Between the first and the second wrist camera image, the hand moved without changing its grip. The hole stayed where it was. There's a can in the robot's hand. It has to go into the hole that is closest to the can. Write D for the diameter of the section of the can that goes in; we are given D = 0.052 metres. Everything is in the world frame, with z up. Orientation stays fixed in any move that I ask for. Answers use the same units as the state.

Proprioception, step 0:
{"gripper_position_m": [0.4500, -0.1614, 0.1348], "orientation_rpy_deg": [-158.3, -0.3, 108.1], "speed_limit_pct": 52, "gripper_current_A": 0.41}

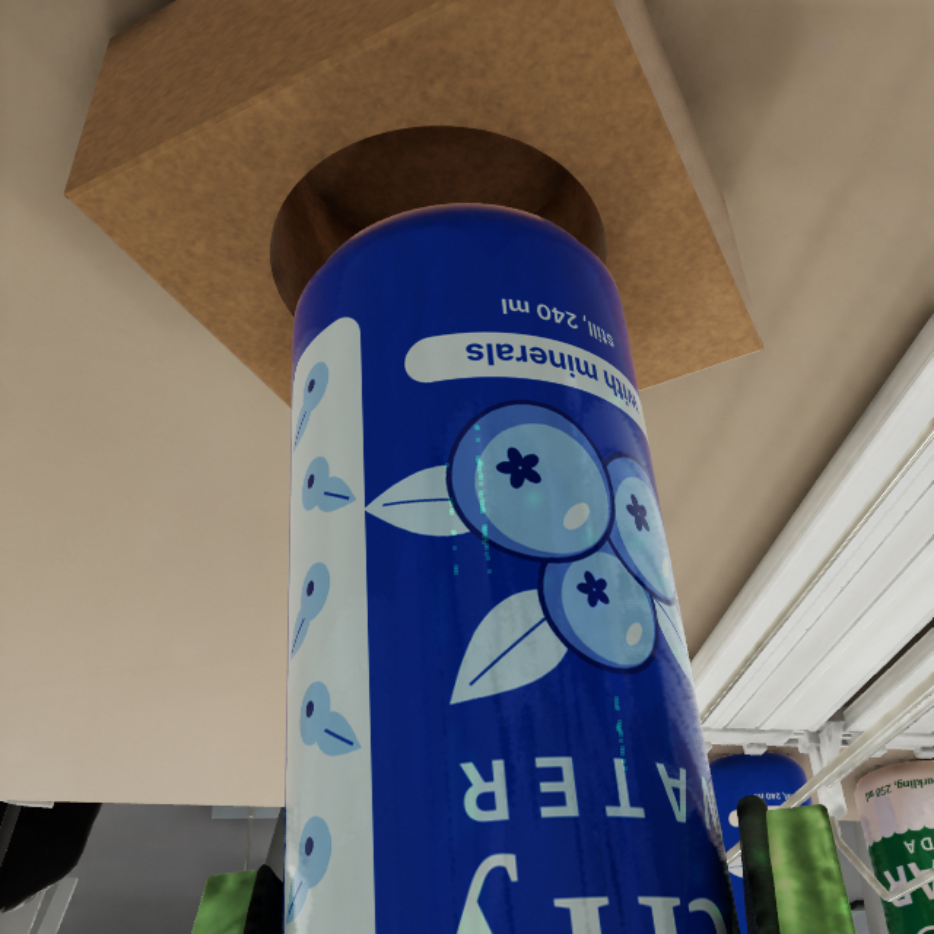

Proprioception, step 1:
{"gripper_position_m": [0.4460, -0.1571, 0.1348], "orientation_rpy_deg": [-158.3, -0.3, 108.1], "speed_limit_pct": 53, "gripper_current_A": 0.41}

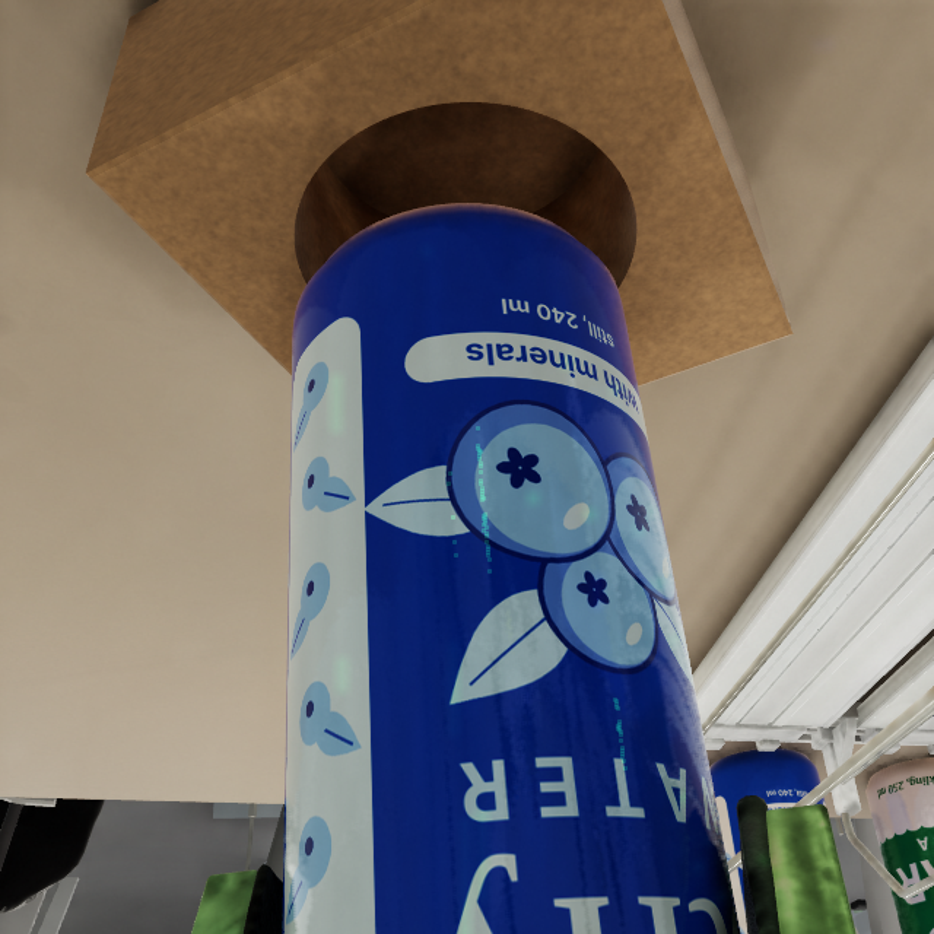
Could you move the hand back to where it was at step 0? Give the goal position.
[0.4500, -0.1614, 0.1348]
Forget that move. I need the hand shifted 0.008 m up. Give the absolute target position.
[0.4460, -0.1571, 0.1428]
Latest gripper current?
0.41 A
